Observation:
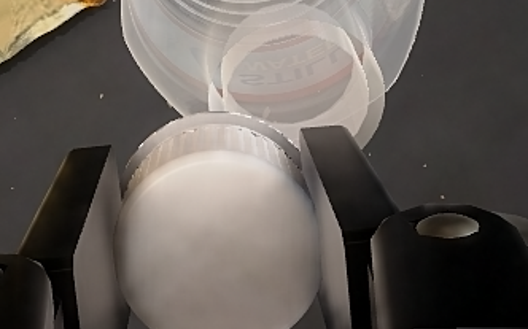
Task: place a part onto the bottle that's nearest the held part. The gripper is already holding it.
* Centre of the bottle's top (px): [296, 101]
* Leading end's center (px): [217, 208]
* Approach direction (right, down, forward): [0.01, -0.38, 0.93]
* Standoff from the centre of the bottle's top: 19.6 mm
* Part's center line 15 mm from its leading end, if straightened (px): [221, 278]
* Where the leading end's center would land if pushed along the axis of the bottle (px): [214, 139]
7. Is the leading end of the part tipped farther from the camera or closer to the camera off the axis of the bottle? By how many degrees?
Farther, 13°
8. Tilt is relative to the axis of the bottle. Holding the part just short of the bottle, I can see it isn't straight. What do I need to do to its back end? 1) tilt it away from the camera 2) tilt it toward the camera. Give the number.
1
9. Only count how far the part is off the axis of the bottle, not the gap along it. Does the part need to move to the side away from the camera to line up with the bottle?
No
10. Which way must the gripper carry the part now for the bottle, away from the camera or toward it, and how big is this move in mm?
Toward the camera, 4.5 mm.
